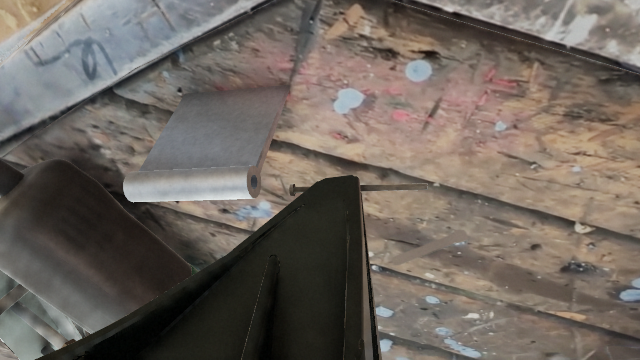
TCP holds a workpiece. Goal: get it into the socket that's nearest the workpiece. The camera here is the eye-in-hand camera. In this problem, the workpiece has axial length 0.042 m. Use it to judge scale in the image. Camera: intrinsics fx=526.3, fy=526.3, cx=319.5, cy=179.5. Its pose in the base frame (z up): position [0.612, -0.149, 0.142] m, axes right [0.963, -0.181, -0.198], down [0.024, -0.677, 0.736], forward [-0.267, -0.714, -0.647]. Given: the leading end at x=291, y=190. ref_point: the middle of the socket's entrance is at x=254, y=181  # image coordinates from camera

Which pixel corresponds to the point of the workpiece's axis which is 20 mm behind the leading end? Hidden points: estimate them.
x=354, y=188
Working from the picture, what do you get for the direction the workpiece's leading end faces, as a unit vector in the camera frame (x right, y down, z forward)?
[-0.97, 0.03, 0.23]
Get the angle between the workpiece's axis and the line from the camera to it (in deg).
74
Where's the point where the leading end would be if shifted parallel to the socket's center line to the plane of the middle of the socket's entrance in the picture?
x=250, y=191
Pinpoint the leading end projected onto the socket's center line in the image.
x=294, y=180
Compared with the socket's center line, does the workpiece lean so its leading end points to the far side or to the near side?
Near side
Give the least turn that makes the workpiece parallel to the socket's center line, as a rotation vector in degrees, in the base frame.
[0, -4, 5]
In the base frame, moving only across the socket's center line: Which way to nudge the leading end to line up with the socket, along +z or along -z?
-z
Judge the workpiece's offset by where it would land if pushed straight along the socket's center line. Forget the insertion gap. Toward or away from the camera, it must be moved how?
Away from the camera
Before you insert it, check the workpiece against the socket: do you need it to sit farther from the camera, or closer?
Farther
